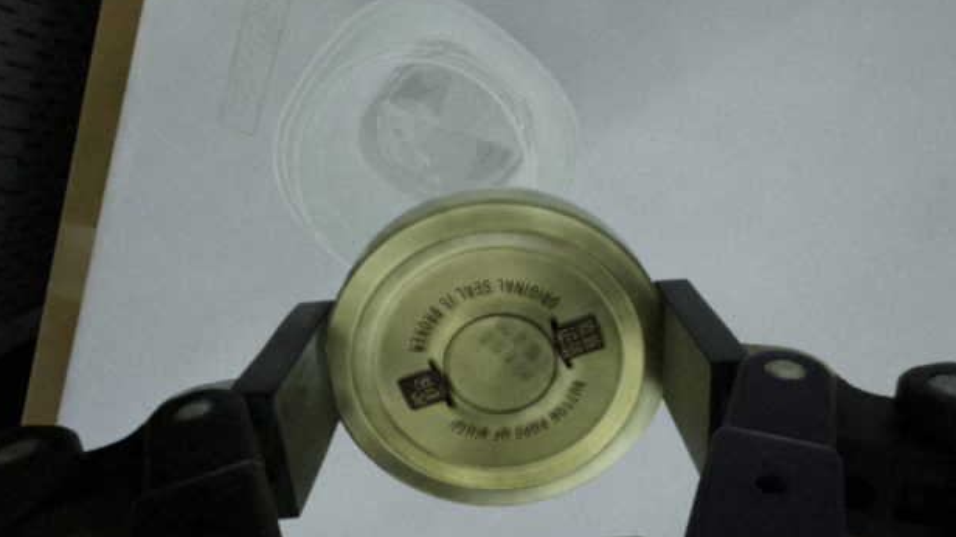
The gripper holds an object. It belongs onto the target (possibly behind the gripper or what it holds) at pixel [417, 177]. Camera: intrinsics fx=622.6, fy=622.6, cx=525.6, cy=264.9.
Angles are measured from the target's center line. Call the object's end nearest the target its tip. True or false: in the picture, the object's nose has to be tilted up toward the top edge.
False

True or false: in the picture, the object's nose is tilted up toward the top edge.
True

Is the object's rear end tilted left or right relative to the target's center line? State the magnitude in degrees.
0°

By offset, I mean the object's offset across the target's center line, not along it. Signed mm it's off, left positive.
-17.9 mm

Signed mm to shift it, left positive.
17.9 mm

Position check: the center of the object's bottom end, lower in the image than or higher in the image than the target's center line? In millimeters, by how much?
lower, 30.2 mm
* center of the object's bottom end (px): [499, 342]
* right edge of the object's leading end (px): [657, 339]
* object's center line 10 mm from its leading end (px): [499, 366]
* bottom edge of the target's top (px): [423, 295]
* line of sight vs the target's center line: 10°
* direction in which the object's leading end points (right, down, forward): [-0.05, -0.35, 0.94]
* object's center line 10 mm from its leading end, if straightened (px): [500, 363]
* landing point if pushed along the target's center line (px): [497, 300]
